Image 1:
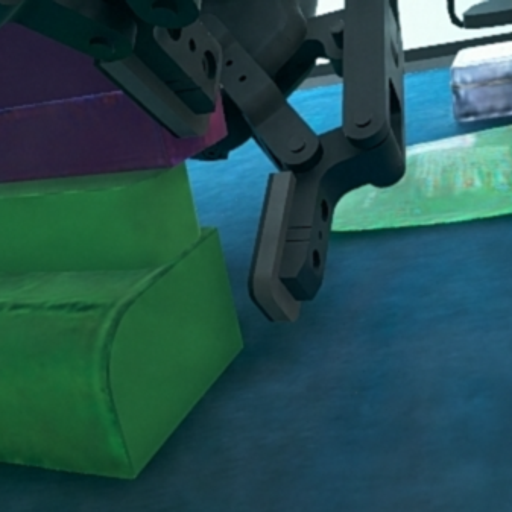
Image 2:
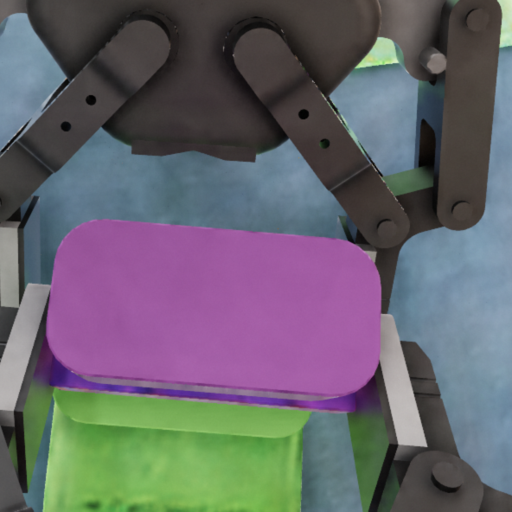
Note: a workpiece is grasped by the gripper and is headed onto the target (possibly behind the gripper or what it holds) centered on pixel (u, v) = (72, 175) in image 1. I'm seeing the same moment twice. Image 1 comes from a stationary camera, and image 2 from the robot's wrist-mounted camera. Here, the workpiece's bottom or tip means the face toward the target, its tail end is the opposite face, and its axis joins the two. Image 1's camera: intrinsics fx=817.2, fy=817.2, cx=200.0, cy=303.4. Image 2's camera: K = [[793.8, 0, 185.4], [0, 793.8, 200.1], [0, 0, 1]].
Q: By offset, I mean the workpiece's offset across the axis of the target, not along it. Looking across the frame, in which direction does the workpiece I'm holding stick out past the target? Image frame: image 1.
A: To the right.

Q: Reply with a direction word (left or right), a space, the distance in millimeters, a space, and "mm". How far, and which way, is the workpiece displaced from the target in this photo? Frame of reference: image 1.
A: right 7.8 mm

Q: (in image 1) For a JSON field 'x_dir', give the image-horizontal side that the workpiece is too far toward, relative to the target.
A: right

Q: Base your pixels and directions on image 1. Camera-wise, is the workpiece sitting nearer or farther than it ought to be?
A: farther

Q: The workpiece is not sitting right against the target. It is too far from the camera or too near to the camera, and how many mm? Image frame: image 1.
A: Too far from the camera, by 4.2 mm.
